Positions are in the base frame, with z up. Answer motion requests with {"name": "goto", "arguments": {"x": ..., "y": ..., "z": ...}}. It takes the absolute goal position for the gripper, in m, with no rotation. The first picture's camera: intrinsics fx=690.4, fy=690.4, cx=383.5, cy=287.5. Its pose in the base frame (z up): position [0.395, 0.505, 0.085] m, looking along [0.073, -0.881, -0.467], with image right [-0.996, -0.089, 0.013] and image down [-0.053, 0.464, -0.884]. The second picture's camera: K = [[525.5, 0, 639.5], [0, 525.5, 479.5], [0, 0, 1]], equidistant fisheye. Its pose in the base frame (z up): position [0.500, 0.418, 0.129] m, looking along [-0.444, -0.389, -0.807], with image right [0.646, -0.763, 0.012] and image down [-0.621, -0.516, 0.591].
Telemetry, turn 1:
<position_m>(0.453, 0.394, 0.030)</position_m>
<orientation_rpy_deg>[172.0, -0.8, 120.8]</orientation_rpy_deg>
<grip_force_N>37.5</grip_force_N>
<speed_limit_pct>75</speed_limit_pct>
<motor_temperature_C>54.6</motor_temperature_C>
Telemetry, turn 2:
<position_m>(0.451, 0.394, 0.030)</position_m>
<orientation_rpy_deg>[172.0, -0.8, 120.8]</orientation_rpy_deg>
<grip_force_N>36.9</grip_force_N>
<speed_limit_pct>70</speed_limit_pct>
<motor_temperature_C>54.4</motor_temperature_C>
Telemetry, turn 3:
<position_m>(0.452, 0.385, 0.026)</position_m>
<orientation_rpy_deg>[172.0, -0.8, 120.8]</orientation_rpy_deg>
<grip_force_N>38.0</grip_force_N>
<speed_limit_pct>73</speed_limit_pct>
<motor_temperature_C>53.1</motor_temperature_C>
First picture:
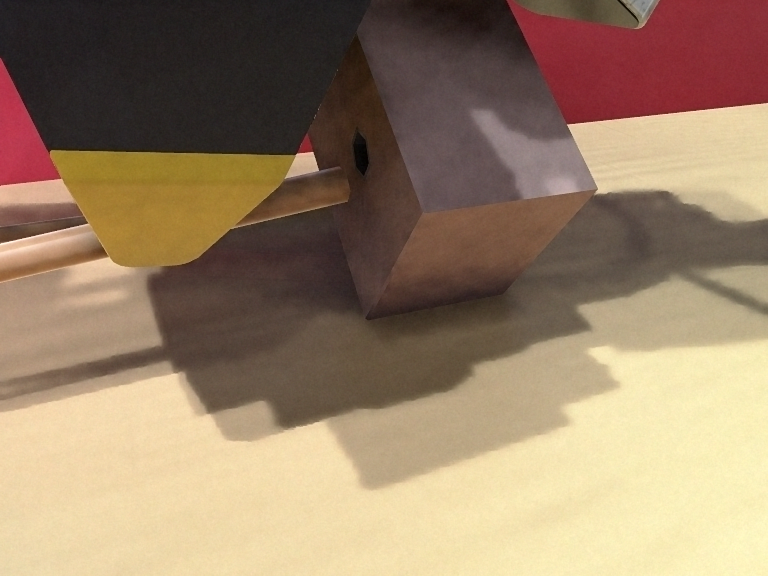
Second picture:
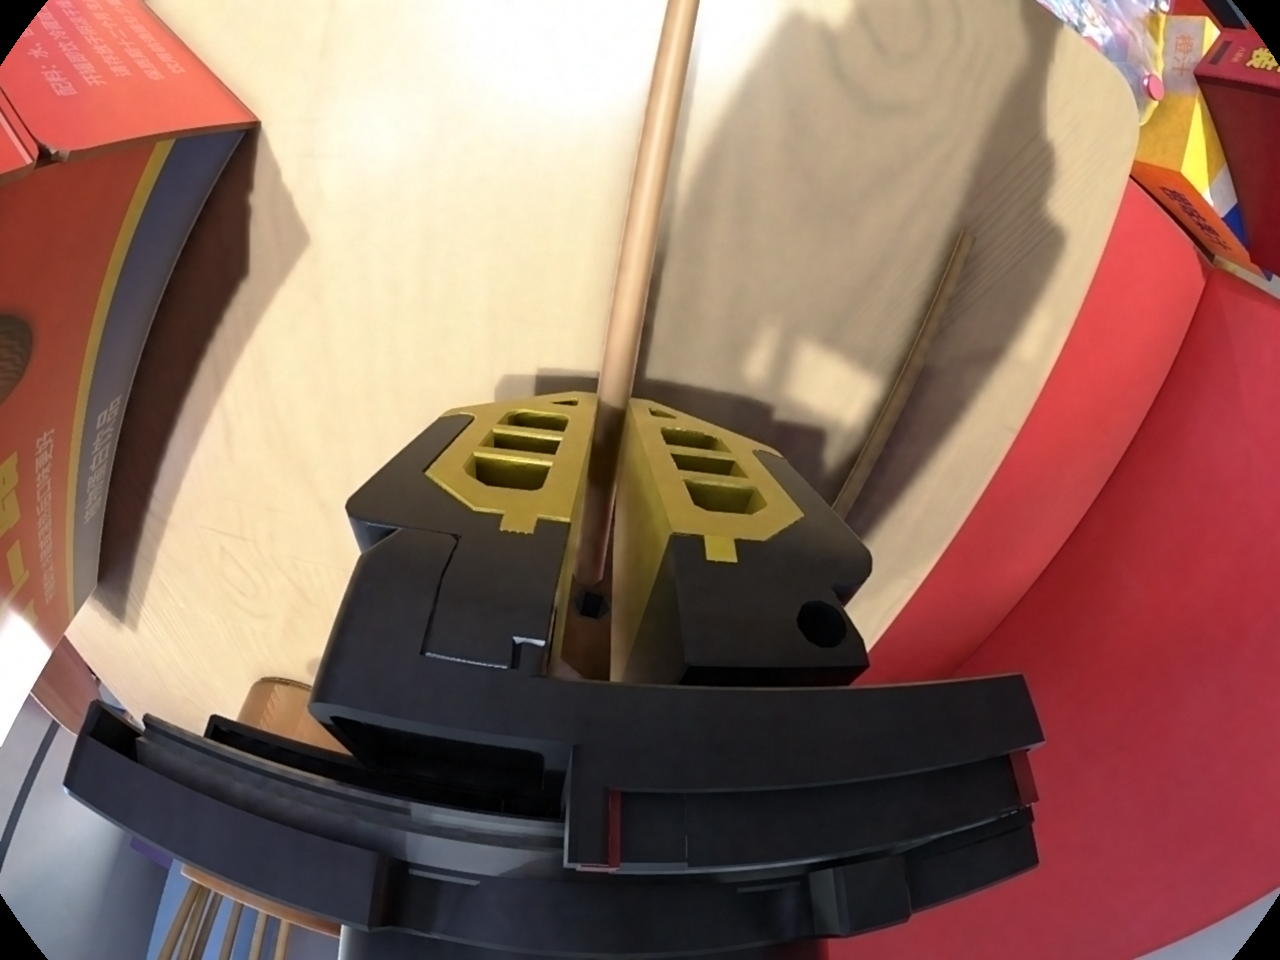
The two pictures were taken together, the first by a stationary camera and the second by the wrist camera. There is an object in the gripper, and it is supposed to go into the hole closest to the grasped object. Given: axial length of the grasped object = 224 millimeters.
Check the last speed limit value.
73%

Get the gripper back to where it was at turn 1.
{"name": "goto", "arguments": {"x": 0.453, "y": 0.394, "z": 0.030}}

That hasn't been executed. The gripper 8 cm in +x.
{"name": "goto", "arguments": {"x": 0.532, "y": 0.385, "z": 0.026}}

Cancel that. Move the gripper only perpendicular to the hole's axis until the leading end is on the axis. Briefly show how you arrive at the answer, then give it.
Now at (0.452, 0.385, 0.026)
Move by (0.001, -0.002, 0.006)
x: 0.452 + 0.001 = 0.453
y: 0.385 - 0.002 = 0.383
z: 0.026 + 0.006 = 0.032
Final answer: {"name": "goto", "arguments": {"x": 0.453, "y": 0.383, "z": 0.032}}
